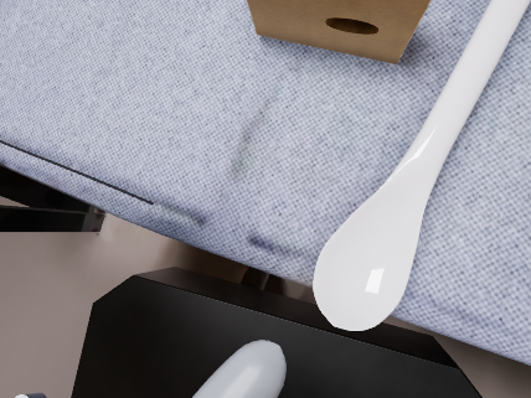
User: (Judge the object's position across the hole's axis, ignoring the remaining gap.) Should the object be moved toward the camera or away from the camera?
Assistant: away from the camera
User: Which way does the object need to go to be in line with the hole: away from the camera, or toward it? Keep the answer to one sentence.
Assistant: It needs to go away from the camera.
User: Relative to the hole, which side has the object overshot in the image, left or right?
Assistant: Right
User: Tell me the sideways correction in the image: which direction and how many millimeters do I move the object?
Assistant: Left, 5 mm
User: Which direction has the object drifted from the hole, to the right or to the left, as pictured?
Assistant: It has drifted to the right.
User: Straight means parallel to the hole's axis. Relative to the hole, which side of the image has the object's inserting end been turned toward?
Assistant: Right
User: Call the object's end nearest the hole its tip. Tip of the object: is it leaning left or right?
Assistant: Right.
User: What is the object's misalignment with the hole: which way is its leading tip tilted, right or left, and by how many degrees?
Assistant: Right, 24 degrees
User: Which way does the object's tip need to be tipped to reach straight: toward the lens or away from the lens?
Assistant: Toward the lens, by 10°.
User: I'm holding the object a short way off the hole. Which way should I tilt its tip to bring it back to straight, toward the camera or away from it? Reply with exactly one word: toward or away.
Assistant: toward
